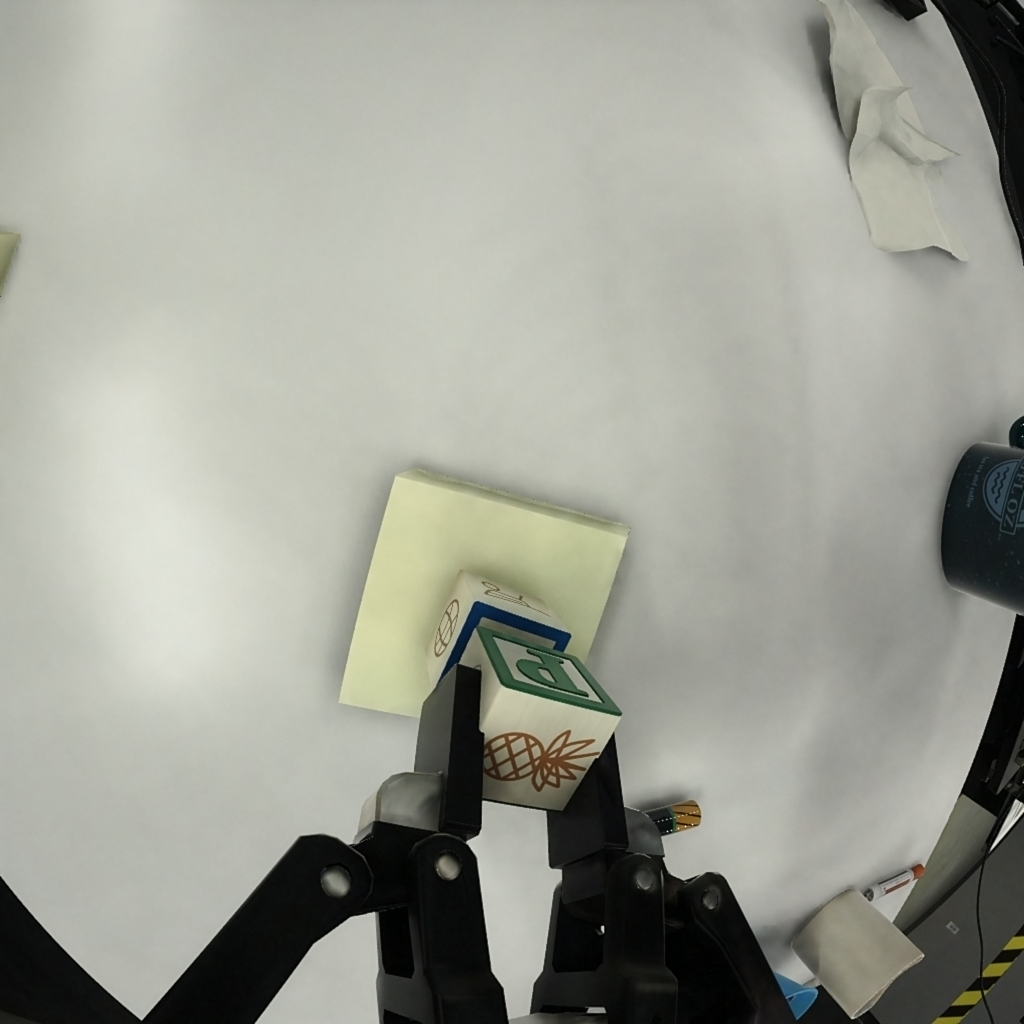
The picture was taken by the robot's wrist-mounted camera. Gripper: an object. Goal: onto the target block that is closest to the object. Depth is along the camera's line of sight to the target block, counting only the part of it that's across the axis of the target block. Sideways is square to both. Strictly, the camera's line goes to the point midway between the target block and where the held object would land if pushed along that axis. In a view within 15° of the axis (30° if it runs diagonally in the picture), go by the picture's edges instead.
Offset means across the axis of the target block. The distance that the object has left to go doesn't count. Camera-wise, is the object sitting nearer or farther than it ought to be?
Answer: farther
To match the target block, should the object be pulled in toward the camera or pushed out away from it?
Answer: Pulled in
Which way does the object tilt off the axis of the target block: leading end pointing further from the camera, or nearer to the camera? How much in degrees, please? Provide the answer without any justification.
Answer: 1° nearer
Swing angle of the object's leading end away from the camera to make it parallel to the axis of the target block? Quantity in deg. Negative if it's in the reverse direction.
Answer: 1
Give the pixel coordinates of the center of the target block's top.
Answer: (503, 665)
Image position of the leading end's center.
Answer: (505, 689)
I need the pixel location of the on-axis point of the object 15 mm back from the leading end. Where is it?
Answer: (519, 720)
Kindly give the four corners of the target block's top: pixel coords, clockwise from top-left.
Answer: (475, 600), (573, 633), (528, 722), (432, 696)
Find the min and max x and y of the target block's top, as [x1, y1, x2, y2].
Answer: [432, 600, 573, 722]
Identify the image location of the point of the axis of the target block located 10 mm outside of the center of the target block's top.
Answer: (512, 683)
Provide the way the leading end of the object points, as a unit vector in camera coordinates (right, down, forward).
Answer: [-0.24, -0.19, 0.95]
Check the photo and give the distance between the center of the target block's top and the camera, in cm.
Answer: 14.1 cm
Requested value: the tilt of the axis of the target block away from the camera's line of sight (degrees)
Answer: 30
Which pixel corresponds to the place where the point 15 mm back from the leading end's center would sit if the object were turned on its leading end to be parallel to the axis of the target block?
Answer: (519, 720)
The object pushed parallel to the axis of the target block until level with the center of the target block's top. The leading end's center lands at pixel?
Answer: (499, 678)
